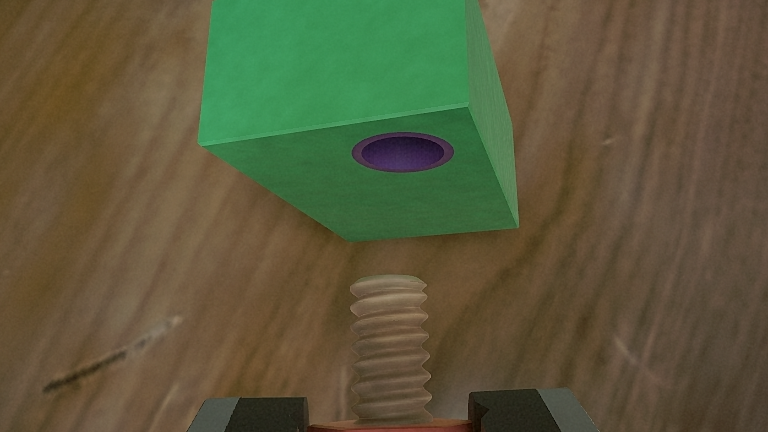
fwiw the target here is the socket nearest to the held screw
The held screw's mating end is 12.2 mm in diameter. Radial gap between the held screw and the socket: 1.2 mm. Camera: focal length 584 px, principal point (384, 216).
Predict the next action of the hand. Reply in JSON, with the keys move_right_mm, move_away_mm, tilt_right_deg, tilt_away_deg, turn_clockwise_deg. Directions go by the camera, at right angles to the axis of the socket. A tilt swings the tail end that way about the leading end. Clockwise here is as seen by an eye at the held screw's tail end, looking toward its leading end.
{"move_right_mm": 2.5, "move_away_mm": 3.3, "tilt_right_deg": -2, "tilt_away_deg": -1, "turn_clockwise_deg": 0}
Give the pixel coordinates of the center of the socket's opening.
(402, 154)
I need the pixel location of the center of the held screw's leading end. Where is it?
(388, 280)
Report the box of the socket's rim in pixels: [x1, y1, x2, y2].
[361, 136, 444, 169]
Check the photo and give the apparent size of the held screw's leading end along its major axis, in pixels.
77
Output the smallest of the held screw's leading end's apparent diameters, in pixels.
14
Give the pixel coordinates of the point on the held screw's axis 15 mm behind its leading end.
(390, 377)
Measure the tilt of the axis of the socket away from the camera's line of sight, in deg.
67
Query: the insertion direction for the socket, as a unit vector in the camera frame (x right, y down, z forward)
[0.00, -0.96, 0.29]
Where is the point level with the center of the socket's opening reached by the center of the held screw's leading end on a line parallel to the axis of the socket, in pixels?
(388, 146)
